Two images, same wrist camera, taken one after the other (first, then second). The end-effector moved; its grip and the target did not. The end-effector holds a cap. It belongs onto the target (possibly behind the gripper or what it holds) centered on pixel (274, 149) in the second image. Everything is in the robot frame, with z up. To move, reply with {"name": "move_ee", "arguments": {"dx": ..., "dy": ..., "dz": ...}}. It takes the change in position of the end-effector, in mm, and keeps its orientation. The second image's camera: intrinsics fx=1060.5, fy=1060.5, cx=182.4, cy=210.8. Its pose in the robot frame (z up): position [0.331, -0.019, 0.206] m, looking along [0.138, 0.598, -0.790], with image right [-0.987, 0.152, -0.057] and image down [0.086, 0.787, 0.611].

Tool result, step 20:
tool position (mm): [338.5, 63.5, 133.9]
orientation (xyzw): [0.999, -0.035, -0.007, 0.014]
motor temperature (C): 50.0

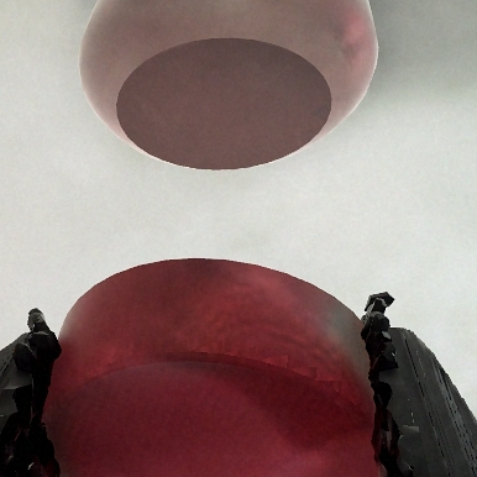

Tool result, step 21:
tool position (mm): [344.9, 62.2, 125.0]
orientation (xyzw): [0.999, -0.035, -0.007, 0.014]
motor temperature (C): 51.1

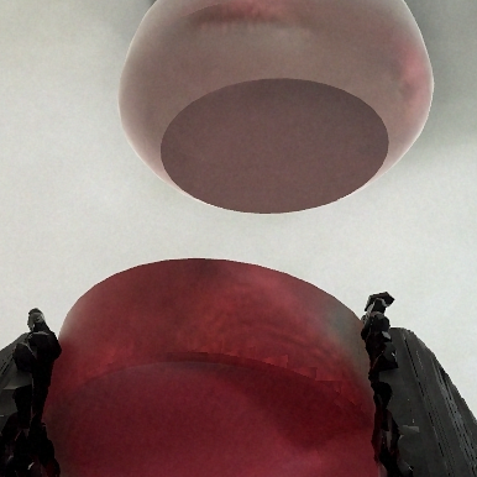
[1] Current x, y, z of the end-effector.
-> [344.9, 62.2, 125.0]

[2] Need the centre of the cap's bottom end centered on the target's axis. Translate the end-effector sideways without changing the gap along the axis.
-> {"name": "move_ee", "arguments": {"dx": -7.2, "dy": -7.8, "dz": 0.0}}
